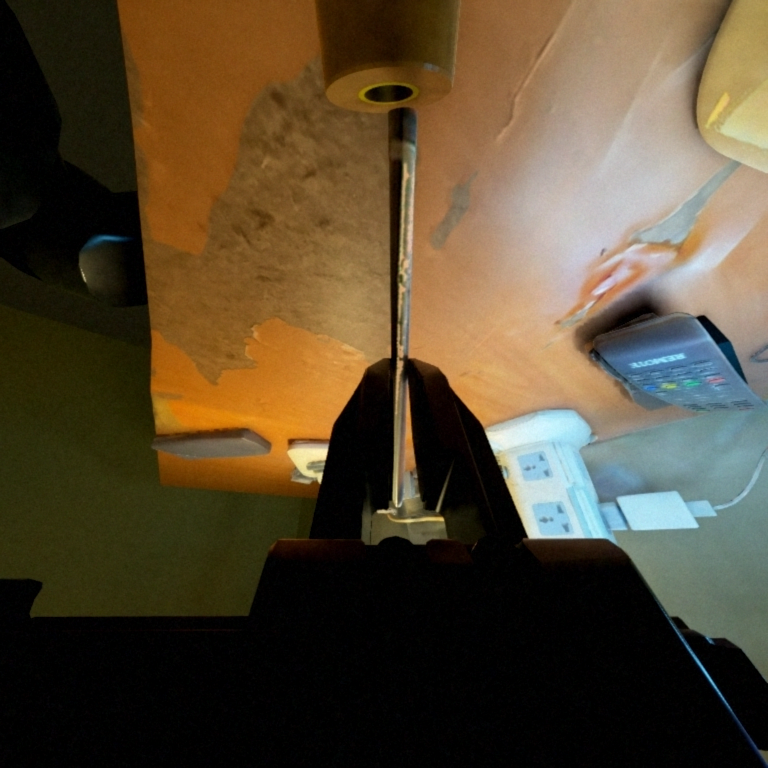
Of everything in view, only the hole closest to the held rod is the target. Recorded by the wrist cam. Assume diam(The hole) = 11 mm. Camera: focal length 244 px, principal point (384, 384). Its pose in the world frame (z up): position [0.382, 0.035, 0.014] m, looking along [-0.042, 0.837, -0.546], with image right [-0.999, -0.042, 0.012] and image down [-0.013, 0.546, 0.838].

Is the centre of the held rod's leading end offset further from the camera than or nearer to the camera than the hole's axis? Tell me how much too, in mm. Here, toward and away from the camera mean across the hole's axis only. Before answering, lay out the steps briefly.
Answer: Leading end at (402, 112), hole at (388, 94)
Gap along the axis ≈ 2.4 mm
Pushed straight in, it lands at (402, 97)
Its miss has a component of 4.0 px further from the camera
Scale that way ≈ 1.51 px/mm
Offset = 4.0 / 1.51 = 2.6 mm
So: further, 2.6 mm
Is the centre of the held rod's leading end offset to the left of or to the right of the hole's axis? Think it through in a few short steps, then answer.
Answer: Leading end at (402, 112), hole at (388, 94)
Gap along the axis ≈ 2.4 mm
Pushed straight in, it lands at (402, 97)
Its miss has a component of 14.1 px to the right
Scale that way ≈ 4.35 px/mm
Offset = 14.1 / 4.35 = 3.2 mm
So: right
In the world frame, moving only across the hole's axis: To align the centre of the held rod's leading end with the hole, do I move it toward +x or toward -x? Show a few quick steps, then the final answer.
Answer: Move to the right ≈ -3.2 mm, along [-1.00, -0.09, 0.04]
Move further from the camera ≈ -2.6 mm, along [-0.07, 0.34, -0.94]
x: -3.2 × -1.0 + -2.6 × -0.07 = 3.4 mm
So: +x
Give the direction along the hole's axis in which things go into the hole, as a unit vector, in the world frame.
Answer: [0.07, -0.94, -0.35]
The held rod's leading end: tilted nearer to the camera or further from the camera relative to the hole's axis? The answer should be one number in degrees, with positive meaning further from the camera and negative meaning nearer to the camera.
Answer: +2
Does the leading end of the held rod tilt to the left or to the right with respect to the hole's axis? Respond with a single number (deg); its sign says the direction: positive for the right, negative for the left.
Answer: 0
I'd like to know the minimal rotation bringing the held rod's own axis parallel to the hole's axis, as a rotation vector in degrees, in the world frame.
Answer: [-2, 0, 1]
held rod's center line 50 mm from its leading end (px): (400, 316)
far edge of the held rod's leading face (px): (402, 117)
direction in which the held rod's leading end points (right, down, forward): [-0.03, -0.82, -0.56]
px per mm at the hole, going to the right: 4.4
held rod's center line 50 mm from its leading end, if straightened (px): (401, 314)
